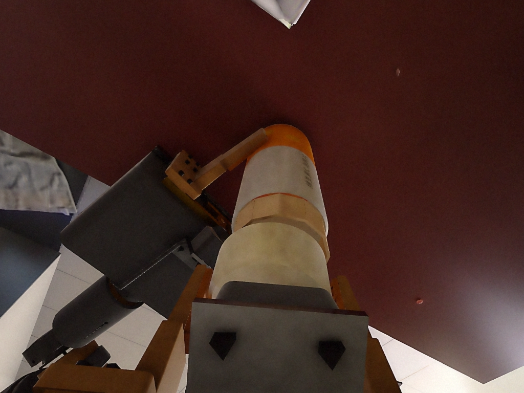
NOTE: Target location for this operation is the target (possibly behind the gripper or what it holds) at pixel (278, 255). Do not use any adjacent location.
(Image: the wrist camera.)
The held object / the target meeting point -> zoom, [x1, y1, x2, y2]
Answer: [150, 170, 360, 380]
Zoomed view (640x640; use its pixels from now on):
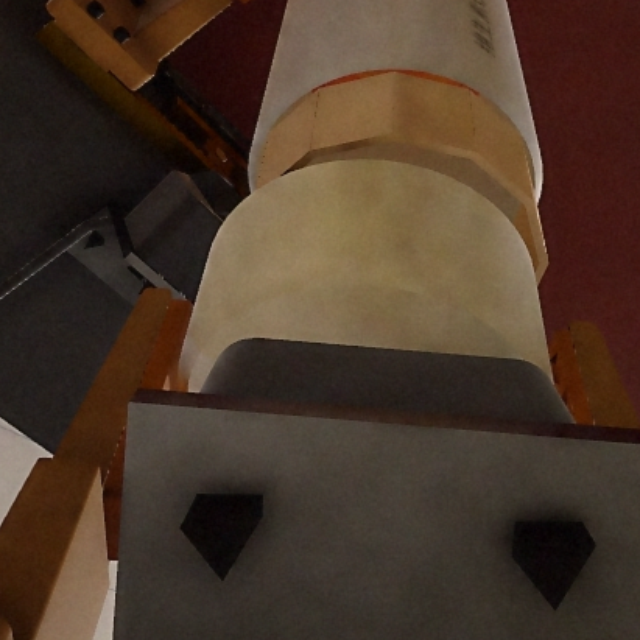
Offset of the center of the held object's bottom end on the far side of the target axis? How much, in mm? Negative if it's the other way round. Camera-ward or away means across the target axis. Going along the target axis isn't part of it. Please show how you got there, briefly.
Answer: Leading end at (369, 292), target at (392, 260)
Gap along the axis ≈ 2.5 mm
Pushed straight on, it lands at (369, 281)
Its miss has a component of 22.0 px to the far side
Scale that way ≈ 4.75 px/mm
Offset = 22.0 / 4.75 = 4.6 mm
Answer: +4.6
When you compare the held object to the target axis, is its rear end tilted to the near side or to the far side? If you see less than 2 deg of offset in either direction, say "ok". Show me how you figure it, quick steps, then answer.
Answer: If it were straight, the held object would be seen about 44° from end-on
It's seen about 44° from end-on
Its rear end leans 44 - 44 = 0°
Answer: ok
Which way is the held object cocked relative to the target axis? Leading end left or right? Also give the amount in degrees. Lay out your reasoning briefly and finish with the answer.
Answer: Leading end at (369, 292)
10 mm back along its center line: (366, 341)
If it were straight, that would be at (366, 341)
The difference has a component of 0.4 px left
At about 6.81 px/mm, that's 0.4 / 6.81 = 0.1 mm
Its rear end leans asin(0.1 / 10) = 1° that way, so its leading end points right
Answer: Right, 1 deg
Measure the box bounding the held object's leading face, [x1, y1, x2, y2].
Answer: [207, 158, 535, 404]
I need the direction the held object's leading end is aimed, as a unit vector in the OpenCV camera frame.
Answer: [0.06, -0.50, 0.86]
